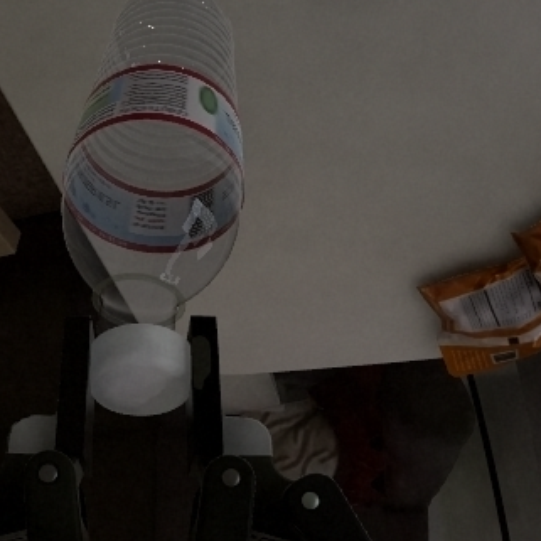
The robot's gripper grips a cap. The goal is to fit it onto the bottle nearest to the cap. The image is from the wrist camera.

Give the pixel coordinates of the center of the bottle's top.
[134, 333]

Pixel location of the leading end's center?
[141, 355]

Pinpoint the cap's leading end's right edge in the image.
[192, 358]

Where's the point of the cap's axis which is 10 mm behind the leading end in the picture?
[140, 386]

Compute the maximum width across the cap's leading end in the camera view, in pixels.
104 px

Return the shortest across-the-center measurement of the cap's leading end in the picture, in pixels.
62 px

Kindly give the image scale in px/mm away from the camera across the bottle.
1.9

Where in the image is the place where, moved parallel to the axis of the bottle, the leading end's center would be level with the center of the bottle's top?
[144, 328]

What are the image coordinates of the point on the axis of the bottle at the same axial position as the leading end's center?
[131, 359]

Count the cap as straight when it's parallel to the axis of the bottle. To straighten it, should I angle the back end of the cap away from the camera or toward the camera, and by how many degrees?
Away from the camera, 7 degrees

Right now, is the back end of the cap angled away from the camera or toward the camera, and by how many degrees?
Toward the camera, 7 degrees
